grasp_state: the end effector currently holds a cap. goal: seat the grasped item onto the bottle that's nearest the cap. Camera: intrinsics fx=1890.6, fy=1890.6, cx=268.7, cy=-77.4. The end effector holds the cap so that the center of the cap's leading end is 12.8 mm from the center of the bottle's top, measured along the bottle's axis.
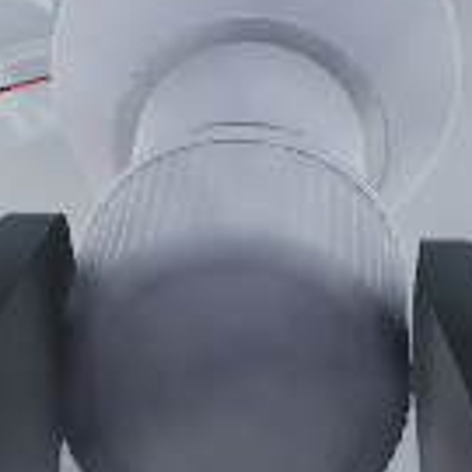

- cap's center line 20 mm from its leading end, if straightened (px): (231, 412)
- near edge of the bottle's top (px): (251, 120)

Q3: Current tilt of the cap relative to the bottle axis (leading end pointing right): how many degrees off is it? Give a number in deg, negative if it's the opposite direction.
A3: 0
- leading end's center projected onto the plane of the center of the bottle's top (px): (246, 208)
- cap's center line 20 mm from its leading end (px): (230, 396)

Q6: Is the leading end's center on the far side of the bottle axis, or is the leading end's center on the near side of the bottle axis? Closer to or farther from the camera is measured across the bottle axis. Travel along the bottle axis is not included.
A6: near side
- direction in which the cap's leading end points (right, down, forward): [0.03, -0.26, 0.97]
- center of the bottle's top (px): (243, 234)
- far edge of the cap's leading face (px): (229, 426)

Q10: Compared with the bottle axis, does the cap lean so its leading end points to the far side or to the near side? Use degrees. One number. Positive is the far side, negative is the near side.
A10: 4

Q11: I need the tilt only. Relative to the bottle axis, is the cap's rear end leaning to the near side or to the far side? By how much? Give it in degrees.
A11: near side, 4°
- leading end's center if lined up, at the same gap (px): (237, 306)
